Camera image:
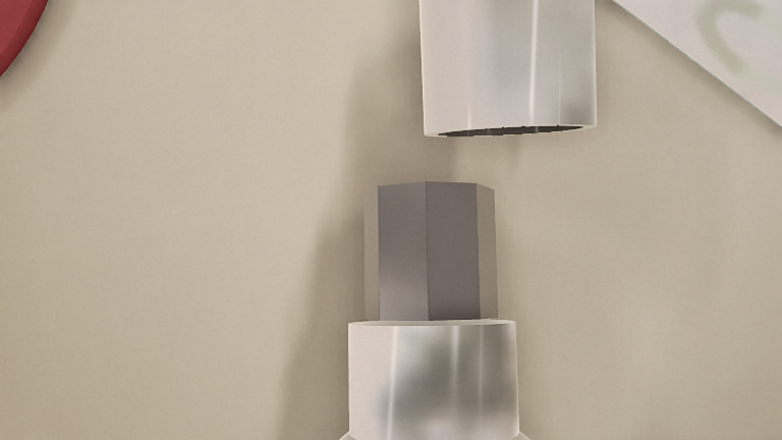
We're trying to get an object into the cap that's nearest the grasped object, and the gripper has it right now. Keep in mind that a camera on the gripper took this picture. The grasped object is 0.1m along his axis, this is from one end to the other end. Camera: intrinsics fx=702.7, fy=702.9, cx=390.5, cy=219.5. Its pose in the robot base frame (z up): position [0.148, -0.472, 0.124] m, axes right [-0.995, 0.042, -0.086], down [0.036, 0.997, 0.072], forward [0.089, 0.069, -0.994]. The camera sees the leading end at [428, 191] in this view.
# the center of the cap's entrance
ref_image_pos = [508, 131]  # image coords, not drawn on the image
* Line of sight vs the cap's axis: 87°
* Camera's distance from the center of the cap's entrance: 10.6 cm
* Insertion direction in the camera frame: [-0.04, -1.00, -0.07]
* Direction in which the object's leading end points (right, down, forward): [-0.02, -0.99, 0.11]
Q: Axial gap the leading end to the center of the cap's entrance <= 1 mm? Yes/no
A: No
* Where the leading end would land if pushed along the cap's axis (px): [426, 135]
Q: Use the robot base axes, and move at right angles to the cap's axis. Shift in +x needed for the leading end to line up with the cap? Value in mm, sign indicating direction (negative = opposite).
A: -12
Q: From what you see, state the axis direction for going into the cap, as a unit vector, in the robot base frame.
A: [0.00, -1.00, 0.00]
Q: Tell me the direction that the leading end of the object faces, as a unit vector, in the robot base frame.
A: [-0.01, -0.98, -0.17]
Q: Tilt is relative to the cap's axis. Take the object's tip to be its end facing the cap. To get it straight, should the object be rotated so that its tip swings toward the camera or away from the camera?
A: Toward the camera
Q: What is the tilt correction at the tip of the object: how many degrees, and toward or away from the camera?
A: 10° toward the camera
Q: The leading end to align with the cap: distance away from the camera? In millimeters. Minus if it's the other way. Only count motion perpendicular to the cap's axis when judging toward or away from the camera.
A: -2
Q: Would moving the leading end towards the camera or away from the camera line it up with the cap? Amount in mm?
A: Towards, 2 mm
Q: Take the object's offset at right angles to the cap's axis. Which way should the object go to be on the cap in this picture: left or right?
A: right
